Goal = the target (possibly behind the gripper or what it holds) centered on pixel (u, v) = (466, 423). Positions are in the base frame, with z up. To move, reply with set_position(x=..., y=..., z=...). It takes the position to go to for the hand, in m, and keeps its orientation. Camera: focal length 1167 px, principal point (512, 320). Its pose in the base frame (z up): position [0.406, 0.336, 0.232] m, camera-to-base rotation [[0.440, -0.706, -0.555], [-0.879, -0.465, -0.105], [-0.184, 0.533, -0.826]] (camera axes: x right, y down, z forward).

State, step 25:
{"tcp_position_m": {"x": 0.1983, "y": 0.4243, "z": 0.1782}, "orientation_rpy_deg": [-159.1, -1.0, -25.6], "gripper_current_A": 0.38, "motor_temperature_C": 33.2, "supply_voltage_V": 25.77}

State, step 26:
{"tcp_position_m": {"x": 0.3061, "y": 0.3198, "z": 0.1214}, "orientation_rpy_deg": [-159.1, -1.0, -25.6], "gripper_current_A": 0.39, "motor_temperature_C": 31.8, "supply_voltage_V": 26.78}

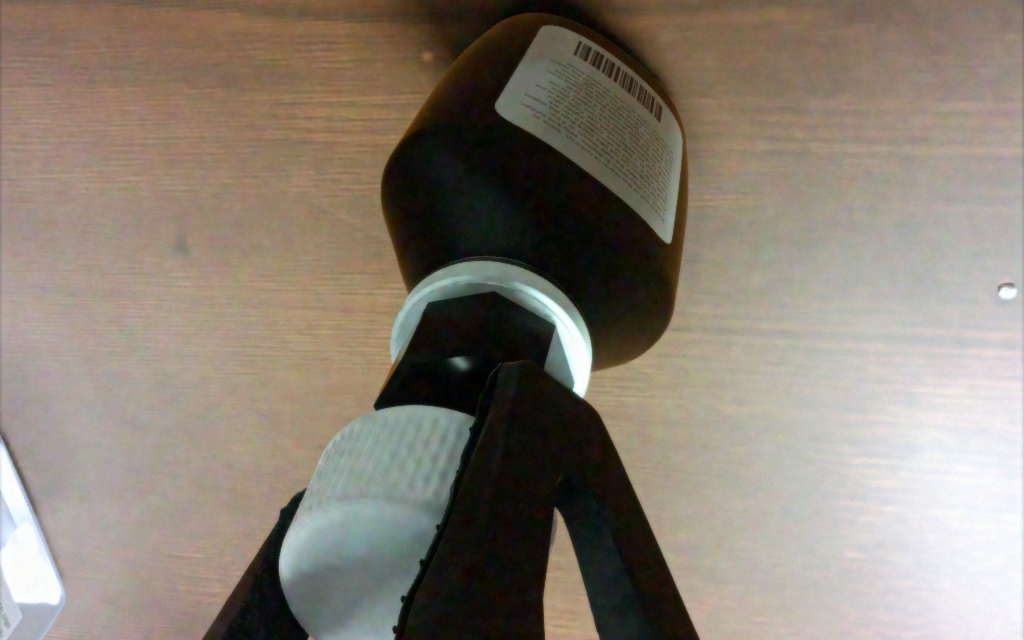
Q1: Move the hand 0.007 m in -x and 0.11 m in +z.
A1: set_position(x=0.2991, y=0.3198, z=0.2314)
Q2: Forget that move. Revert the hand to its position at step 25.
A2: set_position(x=0.1983, y=0.4243, z=0.1782)
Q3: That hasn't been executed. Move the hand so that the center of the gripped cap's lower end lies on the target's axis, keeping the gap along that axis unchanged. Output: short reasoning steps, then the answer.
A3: Now at {"x": 0.3061, "y": 0.3198, "z": 0.1214}
Move by {"x": 0.0028, "y": 0.0003, "z": 0.0000}
x: 0.3061 + 0.0028 = 0.3089
y: 0.3198 + 0.0003 = 0.3201
z: 0.1214 + 0.0000 = 0.1214
Answer: set_position(x=0.3089, y=0.3201, z=0.1214)
